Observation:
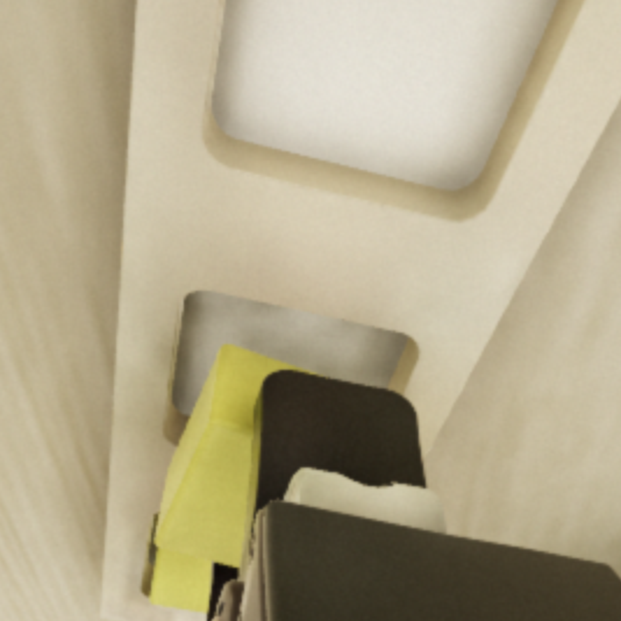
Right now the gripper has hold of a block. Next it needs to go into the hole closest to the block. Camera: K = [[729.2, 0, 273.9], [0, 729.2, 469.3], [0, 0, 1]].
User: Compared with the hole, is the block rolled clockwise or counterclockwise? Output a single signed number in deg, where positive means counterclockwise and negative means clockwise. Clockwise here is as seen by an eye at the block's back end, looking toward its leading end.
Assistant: -10

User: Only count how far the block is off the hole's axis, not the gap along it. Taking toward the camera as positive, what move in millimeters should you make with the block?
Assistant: 7.5 mm

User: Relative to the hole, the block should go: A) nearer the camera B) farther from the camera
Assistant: A

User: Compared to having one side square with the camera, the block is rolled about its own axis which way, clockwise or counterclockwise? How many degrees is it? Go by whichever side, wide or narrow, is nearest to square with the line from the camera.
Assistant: clockwise, 20°
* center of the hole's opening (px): (282, 396)
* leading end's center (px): (280, 436)
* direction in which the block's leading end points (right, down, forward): [0.05, -0.74, 0.68]
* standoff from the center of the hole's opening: 1.4 mm
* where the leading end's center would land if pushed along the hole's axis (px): (280, 430)
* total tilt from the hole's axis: 1°
